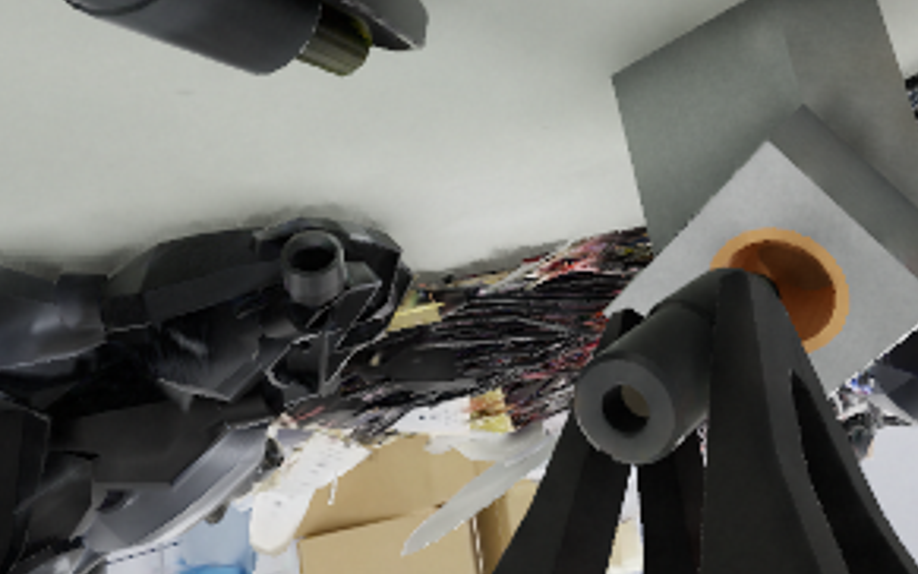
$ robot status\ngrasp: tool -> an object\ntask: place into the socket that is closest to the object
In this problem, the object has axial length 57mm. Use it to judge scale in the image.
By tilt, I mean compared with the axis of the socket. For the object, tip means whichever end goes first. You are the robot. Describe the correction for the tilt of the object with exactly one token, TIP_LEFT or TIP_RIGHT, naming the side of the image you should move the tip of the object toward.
TIP_LEFT
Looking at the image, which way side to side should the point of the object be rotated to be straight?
Left
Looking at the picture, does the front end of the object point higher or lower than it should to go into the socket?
lower
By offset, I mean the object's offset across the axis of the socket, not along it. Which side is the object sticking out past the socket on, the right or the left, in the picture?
left
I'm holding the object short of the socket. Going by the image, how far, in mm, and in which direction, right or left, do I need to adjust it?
2.3 mm, right
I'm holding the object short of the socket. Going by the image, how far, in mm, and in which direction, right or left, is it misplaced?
2.3 mm, left
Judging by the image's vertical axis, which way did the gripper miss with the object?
Up
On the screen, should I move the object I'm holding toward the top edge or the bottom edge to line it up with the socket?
bottom
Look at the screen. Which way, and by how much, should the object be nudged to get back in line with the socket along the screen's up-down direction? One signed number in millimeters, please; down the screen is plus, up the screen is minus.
+1.2 mm
